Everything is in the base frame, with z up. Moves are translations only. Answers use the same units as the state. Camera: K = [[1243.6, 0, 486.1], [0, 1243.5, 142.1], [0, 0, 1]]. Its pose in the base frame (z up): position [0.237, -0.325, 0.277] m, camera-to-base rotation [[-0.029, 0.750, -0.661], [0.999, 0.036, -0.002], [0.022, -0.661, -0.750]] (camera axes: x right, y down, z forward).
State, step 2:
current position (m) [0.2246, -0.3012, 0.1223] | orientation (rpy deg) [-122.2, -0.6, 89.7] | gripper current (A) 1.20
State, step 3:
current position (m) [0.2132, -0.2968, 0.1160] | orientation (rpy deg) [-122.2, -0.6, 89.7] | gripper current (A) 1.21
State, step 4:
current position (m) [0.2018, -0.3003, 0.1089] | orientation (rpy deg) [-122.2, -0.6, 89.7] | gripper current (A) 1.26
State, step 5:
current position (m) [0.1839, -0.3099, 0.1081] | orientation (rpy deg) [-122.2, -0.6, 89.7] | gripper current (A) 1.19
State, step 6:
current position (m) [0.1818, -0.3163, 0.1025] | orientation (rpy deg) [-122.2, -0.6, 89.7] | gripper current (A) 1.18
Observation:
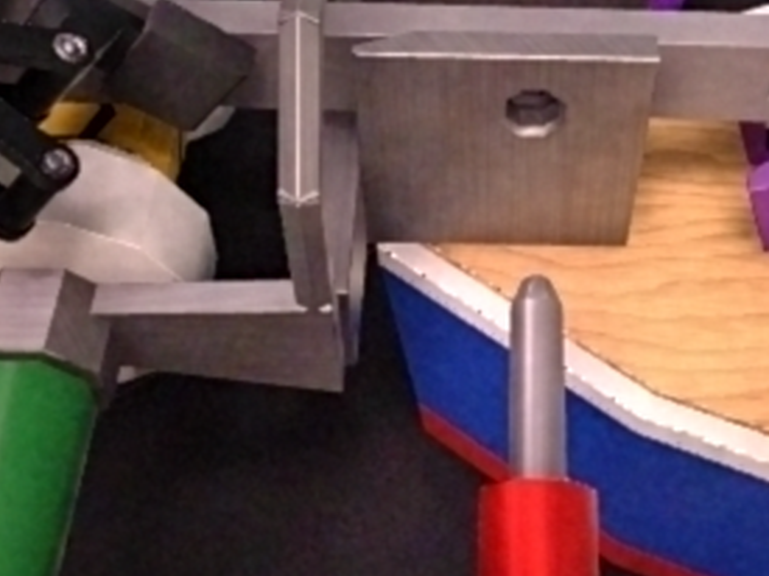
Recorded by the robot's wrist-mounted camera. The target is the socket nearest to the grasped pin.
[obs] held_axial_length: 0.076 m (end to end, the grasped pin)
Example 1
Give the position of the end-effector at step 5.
[0.1839, -0.3099, 0.1081]
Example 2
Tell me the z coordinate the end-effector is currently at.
0.1025 m
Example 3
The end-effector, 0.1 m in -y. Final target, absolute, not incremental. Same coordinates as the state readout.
[0.1818, -0.4163, 0.1025]
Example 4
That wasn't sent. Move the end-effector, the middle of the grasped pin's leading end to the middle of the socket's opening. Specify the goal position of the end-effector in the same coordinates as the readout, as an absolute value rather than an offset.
[0.1498, -0.3170, 0.1057]
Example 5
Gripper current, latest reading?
1.18 A
